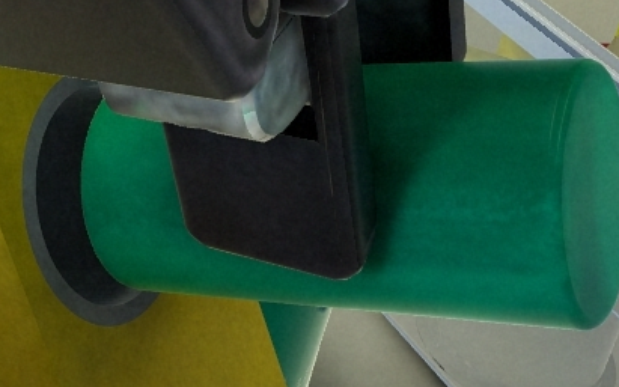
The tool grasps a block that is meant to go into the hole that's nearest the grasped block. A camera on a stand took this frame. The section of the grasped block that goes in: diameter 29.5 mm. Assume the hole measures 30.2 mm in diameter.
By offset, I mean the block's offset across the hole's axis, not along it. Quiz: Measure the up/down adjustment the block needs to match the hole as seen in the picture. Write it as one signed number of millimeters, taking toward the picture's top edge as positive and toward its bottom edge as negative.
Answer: -2 mm
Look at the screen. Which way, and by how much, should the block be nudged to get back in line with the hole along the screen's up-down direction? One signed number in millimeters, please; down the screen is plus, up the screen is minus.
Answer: +2 mm
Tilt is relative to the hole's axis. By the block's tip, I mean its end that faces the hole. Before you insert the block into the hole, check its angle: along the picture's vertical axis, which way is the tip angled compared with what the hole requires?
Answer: Up
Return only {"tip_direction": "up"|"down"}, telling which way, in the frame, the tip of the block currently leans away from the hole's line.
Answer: {"tip_direction": "up"}
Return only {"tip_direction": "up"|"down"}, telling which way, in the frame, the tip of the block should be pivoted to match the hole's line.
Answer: {"tip_direction": "down"}
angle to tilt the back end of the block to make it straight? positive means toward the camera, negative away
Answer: +2°
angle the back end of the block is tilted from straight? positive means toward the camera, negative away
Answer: -2°
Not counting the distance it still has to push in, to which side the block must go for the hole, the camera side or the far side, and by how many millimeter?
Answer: To the camera side, 1 mm.
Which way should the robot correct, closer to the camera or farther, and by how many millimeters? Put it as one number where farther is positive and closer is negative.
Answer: -1 mm
